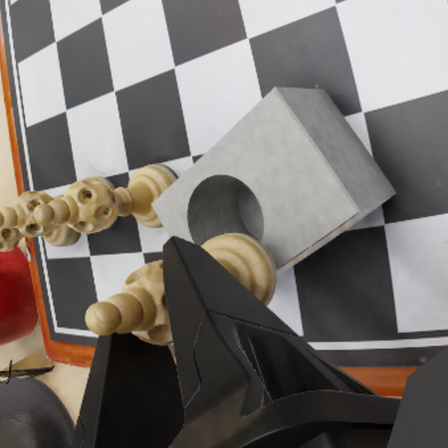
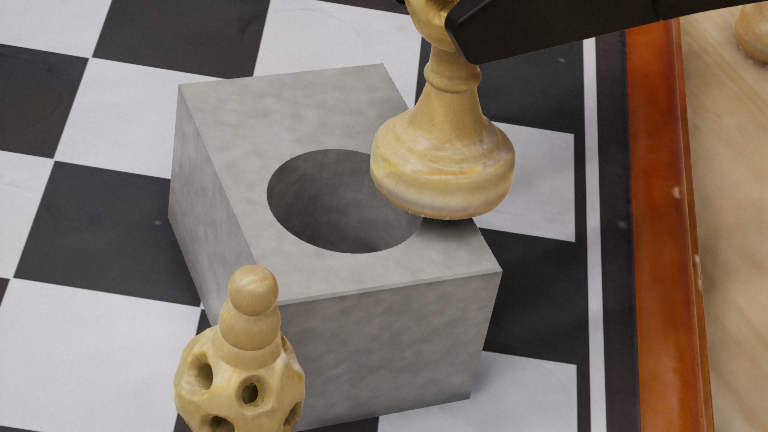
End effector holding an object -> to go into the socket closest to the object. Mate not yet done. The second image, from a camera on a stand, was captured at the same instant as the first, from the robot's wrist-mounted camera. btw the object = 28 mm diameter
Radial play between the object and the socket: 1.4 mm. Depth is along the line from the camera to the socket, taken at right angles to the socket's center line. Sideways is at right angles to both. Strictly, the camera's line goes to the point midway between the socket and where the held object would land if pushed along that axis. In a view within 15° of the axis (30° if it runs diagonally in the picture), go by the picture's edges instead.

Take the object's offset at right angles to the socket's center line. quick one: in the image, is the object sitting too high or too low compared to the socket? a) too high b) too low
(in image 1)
b
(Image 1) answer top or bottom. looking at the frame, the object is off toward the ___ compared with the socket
bottom
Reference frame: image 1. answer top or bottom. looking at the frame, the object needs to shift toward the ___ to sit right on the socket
top
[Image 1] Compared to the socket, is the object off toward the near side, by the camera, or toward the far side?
Toward the near side, 1.2 mm.
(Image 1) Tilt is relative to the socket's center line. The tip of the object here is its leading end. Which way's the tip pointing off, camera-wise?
Away from the camera.
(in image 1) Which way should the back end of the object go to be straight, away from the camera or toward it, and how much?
Away from the camera, 7.6 degrees.
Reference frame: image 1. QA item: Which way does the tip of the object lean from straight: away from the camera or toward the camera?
The tip leans 7.6° away from the camera.
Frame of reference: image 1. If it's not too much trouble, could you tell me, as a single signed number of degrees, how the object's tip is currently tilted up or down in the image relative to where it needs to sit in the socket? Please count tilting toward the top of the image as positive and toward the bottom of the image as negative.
-2.4°
